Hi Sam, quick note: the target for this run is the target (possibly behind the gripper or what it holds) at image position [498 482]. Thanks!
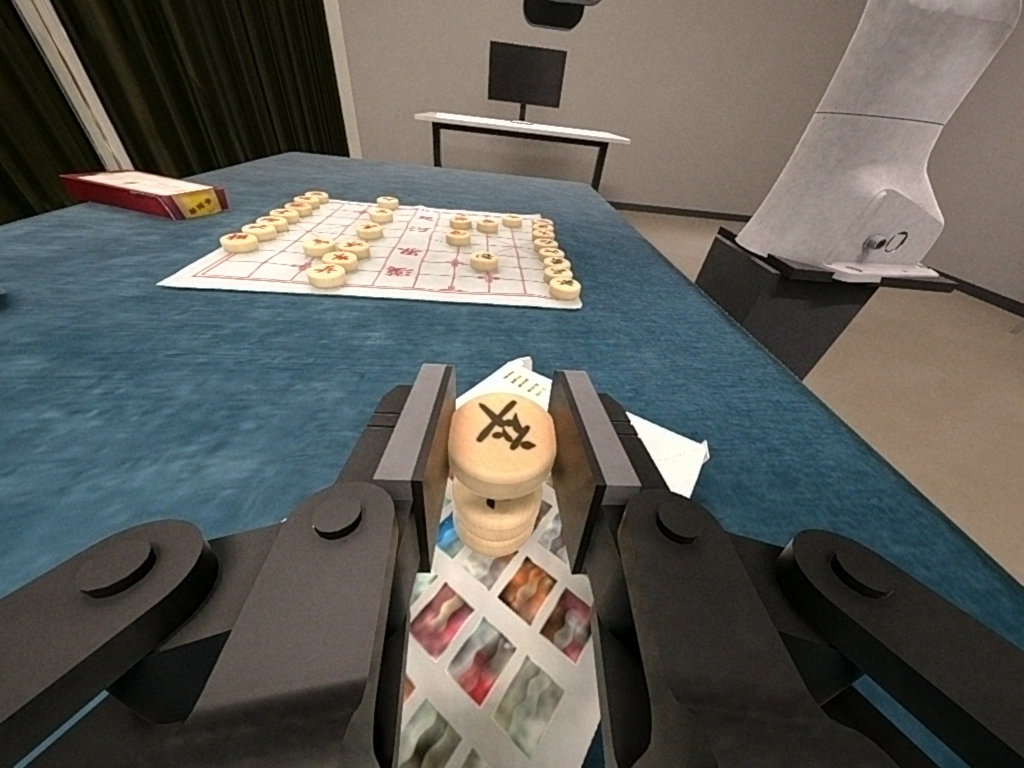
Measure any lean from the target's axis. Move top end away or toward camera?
away

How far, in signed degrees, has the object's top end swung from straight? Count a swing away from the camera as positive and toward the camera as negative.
-4°

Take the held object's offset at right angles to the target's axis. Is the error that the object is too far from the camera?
No
